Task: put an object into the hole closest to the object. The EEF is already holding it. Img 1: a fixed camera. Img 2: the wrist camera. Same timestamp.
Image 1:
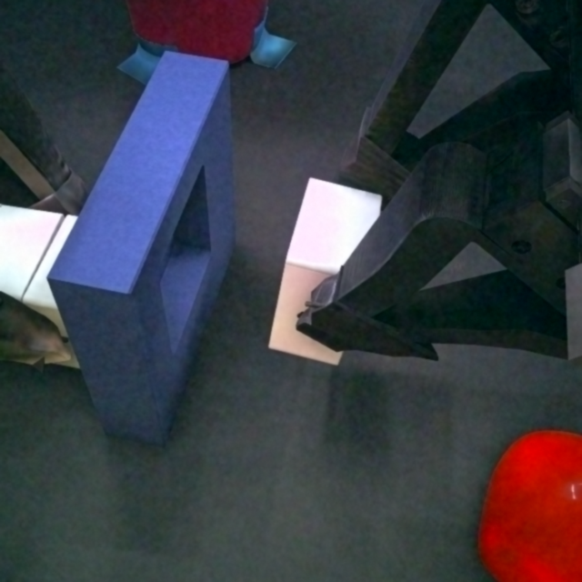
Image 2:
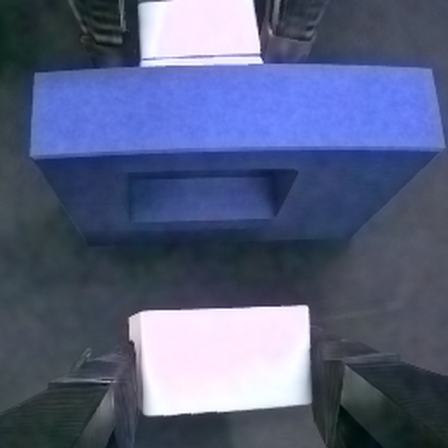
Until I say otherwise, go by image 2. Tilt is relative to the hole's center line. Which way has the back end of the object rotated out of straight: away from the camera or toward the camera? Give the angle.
Away from the camera, 5°

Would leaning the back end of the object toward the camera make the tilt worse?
No

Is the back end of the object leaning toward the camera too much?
No

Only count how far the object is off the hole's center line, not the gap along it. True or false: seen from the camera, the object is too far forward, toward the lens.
True
